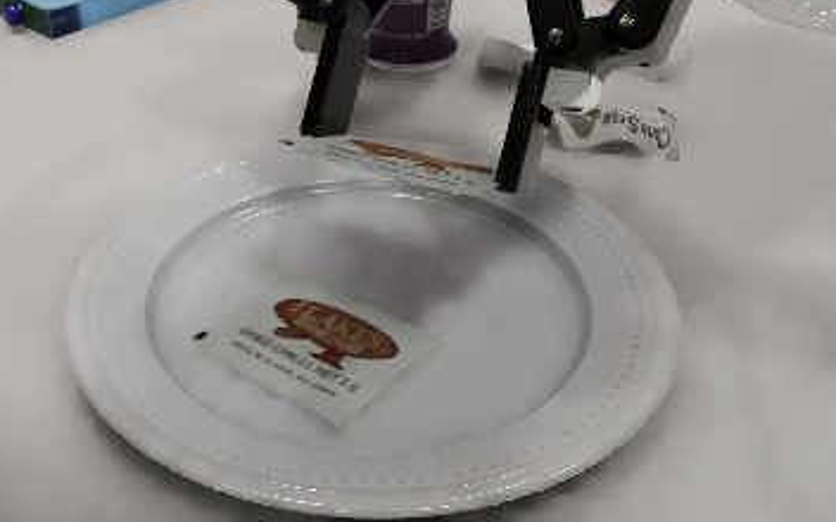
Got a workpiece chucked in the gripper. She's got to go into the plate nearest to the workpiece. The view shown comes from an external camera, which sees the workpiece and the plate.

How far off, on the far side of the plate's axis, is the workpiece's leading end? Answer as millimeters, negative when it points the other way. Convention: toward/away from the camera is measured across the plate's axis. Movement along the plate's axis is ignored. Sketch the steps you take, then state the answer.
Bottom at (404, 165), plate at (363, 277)
Gap along the axis ≈ 40.1 mm
Pushed straight in, it lands at (402, 274)
Its miss has a component of 4.6 px to the far side
Scale that way ≈ 1.85 px/mm
Offset = 4.6 / 1.85 = 2.5 mm
Answer: 2.5
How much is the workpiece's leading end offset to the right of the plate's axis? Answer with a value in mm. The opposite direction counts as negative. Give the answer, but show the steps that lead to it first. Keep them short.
Bottom at (404, 165), plate at (363, 277)
Gap along the axis ≈ 40.1 mm
Pushed straight in, it lands at (402, 274)
Its miss has a component of 39.0 px right
Scale that way ≈ 3.15 px/mm
Offset = 39.0 / 3.15 = 12.4 mm
Answer: 12.4
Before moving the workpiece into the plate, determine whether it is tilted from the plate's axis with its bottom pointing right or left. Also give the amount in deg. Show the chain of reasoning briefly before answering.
Bottom at (404, 165)
10 mm back along its center line: (409, 133)
If it were straight, that would be at (404, 136)
The difference has a component of 4.9 px right
At about 3.38 px/mm, that's 4.9 / 3.38 = 1.4 mm
Its top leans asin(1.4 / 10) = 8° that way, so its bottom points left
Answer: left, 8 degrees
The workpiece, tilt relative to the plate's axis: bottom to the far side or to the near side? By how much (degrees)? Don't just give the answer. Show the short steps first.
If it were straight, the workpiece would be seen about 60° from end-on
It's seen about 79° from end-on
Its top leans 79 - 60 = 19° to the far side, so its bottom points to the near side
Answer: near side, 19 degrees
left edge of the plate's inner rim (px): (94, 272)
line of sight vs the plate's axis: 54 degrees
